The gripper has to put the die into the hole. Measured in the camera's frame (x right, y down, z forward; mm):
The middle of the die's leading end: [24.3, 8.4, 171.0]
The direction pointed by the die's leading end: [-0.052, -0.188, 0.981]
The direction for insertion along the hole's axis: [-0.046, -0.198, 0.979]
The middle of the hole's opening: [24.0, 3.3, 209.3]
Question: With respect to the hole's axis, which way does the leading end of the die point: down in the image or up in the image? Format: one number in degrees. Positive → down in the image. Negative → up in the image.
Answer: 1
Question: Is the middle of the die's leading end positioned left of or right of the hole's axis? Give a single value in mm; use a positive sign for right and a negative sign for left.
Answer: -1.5
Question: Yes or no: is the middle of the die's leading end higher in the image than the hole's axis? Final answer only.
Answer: yes
